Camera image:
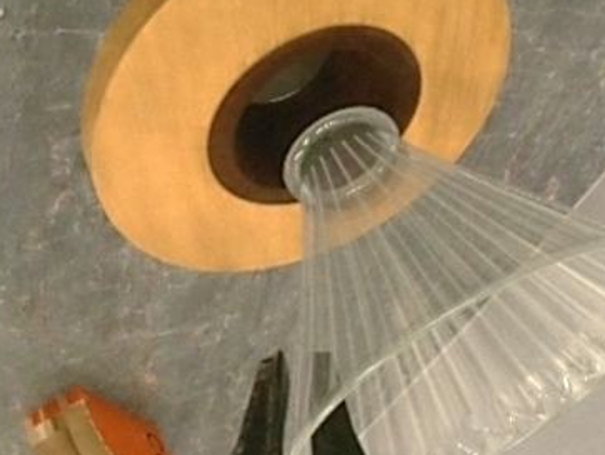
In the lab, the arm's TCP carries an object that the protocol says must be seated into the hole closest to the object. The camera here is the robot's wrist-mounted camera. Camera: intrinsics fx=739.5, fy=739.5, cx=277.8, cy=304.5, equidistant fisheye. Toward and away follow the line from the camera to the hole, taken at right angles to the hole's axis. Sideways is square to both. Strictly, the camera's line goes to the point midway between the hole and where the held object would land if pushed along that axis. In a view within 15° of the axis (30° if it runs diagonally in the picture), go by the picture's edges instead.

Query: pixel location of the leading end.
(340, 155)
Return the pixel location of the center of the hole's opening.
(319, 123)
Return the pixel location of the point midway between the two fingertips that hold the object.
(307, 399)
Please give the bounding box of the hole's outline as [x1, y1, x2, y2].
[236, 50, 397, 186]
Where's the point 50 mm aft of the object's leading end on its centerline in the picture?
(430, 294)
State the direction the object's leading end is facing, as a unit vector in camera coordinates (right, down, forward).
[-0.37, -0.76, 0.54]
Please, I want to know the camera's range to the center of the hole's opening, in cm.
19.5 cm
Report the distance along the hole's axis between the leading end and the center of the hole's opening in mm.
4 mm
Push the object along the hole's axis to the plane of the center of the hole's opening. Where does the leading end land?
(333, 144)
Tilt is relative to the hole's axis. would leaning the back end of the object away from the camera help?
yes
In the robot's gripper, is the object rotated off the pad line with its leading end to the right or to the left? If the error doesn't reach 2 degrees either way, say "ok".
Left
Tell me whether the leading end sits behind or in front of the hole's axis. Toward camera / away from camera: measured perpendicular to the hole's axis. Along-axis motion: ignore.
Behind
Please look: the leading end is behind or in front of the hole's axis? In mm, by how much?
Behind, 11 mm
